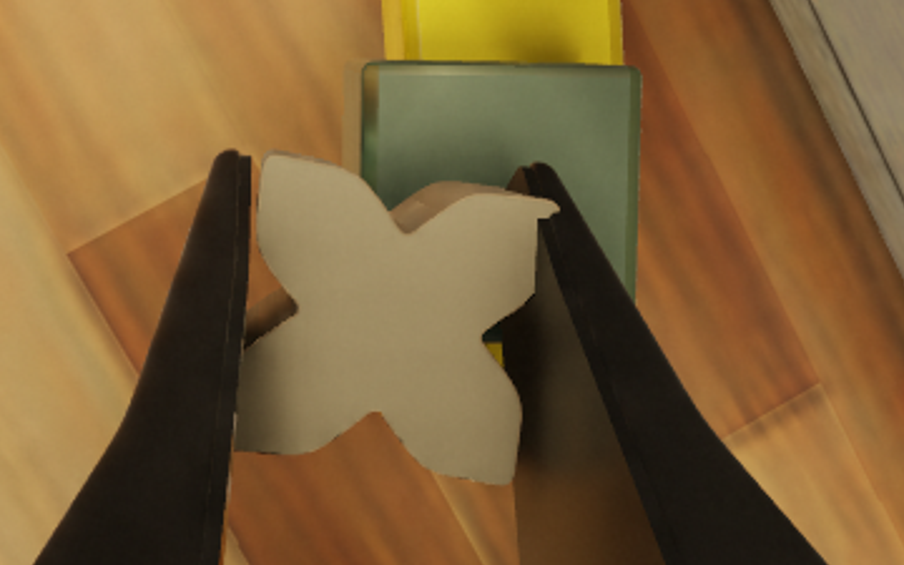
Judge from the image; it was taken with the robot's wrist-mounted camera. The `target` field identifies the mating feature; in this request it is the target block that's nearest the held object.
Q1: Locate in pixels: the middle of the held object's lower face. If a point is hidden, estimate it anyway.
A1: [368, 289]
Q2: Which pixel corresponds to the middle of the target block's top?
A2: [504, 206]
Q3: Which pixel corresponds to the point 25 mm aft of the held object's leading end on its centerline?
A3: [391, 323]
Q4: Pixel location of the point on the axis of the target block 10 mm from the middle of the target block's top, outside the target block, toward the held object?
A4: [521, 217]
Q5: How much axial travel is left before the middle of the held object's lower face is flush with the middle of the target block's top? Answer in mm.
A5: Hard to tell from nearly end-on: roughly 0 to 7 mm. A side view would help.
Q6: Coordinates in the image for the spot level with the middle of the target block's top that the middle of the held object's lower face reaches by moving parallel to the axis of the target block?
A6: [365, 282]
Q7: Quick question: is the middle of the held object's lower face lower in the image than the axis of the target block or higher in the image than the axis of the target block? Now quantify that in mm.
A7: lower, 8 mm
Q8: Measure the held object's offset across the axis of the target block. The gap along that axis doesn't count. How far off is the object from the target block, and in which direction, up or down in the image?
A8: 8 mm down
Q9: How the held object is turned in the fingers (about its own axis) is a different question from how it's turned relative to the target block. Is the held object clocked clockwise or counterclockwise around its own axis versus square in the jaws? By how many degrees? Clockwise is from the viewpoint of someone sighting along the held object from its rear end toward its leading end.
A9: clockwise, 7°
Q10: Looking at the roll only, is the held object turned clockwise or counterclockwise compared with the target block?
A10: clockwise
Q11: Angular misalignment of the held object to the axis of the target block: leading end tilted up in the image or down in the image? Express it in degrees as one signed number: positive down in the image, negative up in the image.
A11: +3
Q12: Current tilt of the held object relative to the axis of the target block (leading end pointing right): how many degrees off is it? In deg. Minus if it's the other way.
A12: 0
